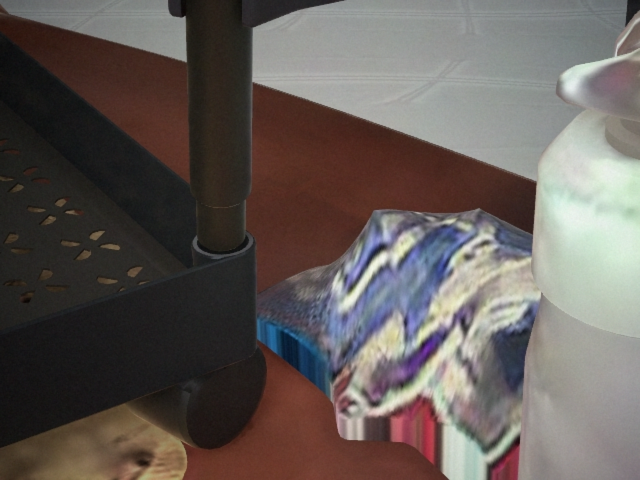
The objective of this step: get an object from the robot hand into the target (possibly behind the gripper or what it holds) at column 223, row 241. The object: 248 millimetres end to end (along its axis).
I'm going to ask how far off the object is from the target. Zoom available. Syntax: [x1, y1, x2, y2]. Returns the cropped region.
[120, 50, 340, 270]
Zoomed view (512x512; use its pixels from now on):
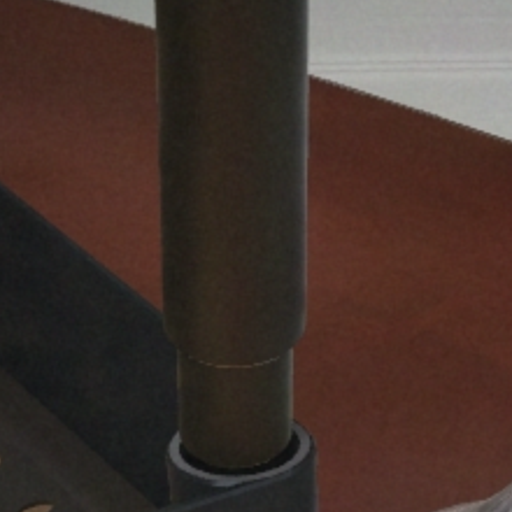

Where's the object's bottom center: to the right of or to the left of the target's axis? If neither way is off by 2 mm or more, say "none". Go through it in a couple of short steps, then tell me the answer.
Bottom at (235, 434), target at (239, 446)
Gap along the axis ≈ 1.8 mm
Pushed straight in, it lands at (236, 447)
Its miss has a component of 3.6 px to the left
Scale that way ≈ 8.26 px/mm
Offset = 3.6 / 8.26 = 0.4 mm
Final answer: none

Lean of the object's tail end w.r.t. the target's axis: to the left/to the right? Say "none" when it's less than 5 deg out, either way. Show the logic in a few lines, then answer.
Bottom at (235, 434)
50 mm back along its center line: (232, 93)
If it were straight, that would be at (211, 51)
The difference has a component of 18.3 px to the right
At about 8.91 px/mm, that's 18.3 / 8.91 = 2.1 mm
Its tail end leans asin(2.1 / 50) = 2° that way, so its bottom points to the left
Final answer: none

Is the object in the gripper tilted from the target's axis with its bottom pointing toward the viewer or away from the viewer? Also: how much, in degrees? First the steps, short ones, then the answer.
Bottom at (235, 434)
50 mm back along its center line: (232, 93)
If it were straight, that would be at (211, 51)
The difference has a component of 34.8 px toward the viewer
At about 3.52 px/mm, that's 34.8 / 3.52 = 9.9 mm
Its tail end leans asin(9.9 / 50) = 11° that way, so its bottom points away from the viewer
Final answer: 11 deg away

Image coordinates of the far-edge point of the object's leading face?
(233, 398)

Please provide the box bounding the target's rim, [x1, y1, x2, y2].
[181, 418, 297, 474]

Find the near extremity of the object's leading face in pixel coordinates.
(237, 471)

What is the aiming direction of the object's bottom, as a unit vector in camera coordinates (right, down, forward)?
[-0.04, 0.76, 0.65]

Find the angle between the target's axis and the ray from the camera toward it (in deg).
61

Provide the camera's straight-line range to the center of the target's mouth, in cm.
41.1 cm
